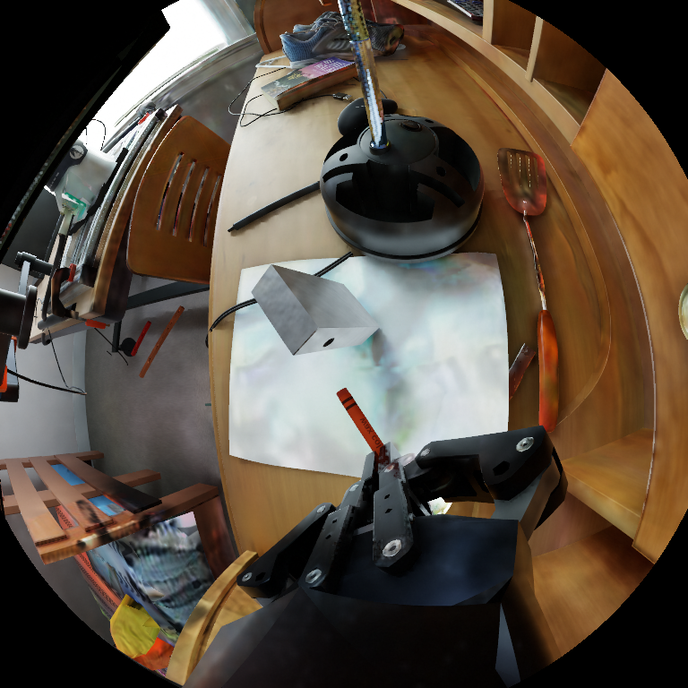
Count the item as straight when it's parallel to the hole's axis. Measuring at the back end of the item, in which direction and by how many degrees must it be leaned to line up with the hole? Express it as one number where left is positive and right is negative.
-4°
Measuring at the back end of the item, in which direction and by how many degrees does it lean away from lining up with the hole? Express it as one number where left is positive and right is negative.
+4°
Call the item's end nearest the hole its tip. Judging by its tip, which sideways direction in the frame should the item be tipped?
Left
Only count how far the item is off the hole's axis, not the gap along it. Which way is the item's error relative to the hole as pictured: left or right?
Left
